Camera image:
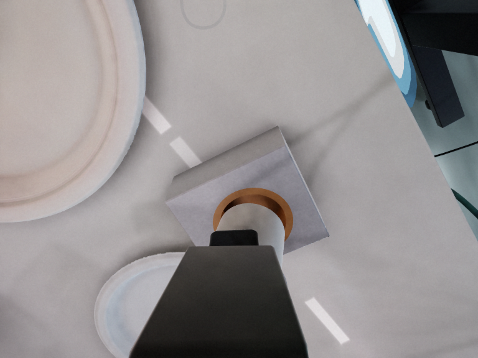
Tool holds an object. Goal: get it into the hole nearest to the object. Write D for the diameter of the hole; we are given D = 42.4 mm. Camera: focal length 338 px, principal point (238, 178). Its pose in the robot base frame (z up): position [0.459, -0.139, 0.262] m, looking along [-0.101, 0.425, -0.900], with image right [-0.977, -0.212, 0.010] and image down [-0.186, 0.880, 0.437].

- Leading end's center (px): (251, 231)
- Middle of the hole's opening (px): (253, 223)
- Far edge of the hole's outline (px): (255, 249)
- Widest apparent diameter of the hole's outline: 66 px
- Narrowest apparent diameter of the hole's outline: 55 px
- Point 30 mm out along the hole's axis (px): (255, 252)
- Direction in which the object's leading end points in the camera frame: [0.18, -0.43, 0.88]
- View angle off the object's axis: 35°
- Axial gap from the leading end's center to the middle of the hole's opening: 19.6 mm
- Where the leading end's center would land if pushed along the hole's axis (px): (250, 213)
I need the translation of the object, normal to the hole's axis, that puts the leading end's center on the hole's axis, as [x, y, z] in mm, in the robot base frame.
[-3.4, 7.1, 0.0]
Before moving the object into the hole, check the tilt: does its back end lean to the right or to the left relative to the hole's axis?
Left
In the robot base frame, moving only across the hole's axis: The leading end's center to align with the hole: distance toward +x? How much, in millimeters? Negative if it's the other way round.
-3.4
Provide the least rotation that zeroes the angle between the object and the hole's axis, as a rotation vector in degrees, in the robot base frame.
[2, -10, 0]
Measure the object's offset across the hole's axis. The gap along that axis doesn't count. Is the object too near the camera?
Yes
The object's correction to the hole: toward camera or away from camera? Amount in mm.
Away from camera, 7.7 mm.
